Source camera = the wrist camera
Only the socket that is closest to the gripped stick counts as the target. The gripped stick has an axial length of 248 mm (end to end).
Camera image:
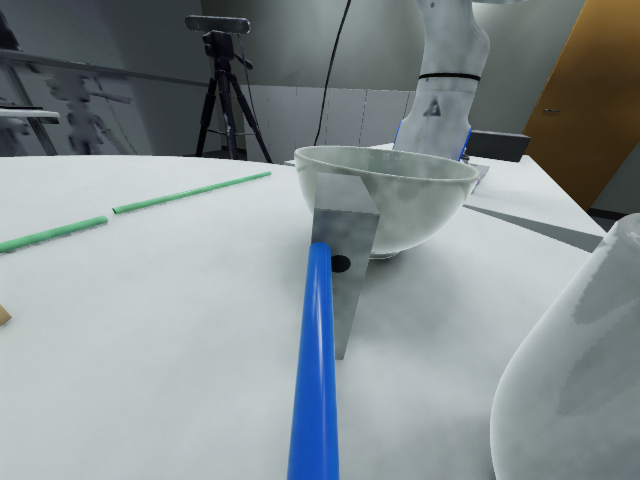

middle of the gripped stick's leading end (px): (319, 250)
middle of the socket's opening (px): (338, 264)
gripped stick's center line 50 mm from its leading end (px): (312, 422)
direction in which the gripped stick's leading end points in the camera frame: [0.02, -0.58, 0.82]
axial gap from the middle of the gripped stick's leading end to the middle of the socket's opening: 3.3 mm
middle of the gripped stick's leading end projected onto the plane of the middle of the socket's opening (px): (319, 245)
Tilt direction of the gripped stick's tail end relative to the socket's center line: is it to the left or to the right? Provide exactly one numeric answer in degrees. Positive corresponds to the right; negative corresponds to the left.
-1
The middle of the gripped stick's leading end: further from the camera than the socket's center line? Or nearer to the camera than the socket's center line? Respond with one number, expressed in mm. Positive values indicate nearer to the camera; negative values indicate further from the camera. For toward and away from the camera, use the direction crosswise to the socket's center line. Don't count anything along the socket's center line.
9.1
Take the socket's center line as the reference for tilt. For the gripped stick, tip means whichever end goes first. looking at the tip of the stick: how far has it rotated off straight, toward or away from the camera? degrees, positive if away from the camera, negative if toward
-5°
